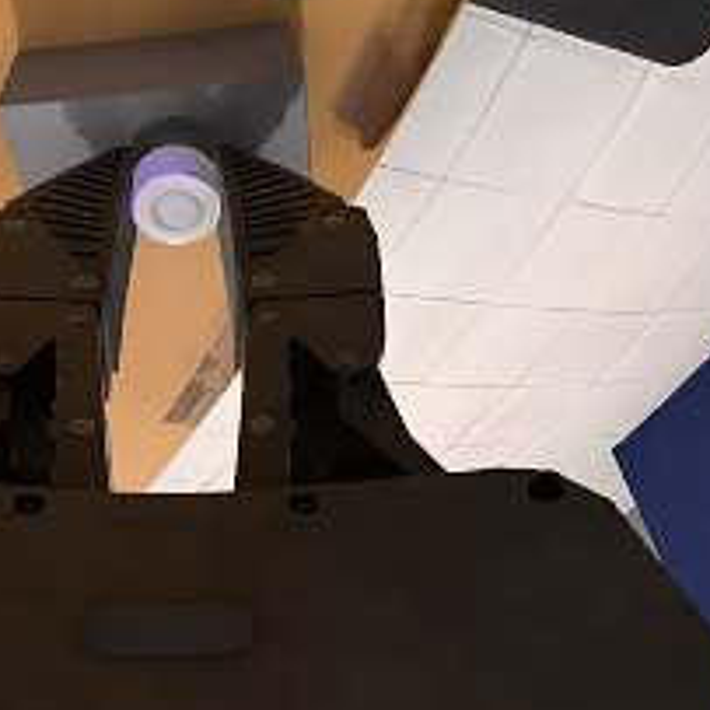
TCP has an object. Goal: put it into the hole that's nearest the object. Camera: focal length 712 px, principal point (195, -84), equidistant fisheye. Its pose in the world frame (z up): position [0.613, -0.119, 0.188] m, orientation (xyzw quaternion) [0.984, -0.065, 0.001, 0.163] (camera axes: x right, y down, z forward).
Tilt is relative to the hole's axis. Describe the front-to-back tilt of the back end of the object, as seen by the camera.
Leaning toward the camera
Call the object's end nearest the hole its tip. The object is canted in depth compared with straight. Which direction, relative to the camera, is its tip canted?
Away from the camera
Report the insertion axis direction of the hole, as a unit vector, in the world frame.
[0.00, 0.00, -1.00]
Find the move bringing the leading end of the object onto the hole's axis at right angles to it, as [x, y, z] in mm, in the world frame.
[0.4, 5.9, 0.0]
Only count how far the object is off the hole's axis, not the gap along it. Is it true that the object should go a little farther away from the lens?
No
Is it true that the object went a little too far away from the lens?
Yes
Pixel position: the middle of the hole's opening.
(173, 151)
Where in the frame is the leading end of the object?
(175, 179)
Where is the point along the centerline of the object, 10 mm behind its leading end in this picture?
(175, 199)
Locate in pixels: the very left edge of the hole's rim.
(130, 151)
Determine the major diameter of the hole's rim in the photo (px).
87
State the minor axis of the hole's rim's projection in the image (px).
68
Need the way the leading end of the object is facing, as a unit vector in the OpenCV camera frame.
[-0.04, -0.18, 0.98]
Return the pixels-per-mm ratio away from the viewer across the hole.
2.8
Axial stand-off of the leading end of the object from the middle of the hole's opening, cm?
0.50 cm
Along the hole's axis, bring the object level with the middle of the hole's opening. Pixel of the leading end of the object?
(175, 168)
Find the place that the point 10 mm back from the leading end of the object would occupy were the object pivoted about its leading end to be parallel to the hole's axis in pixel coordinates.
(175, 203)
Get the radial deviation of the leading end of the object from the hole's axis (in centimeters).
0.59
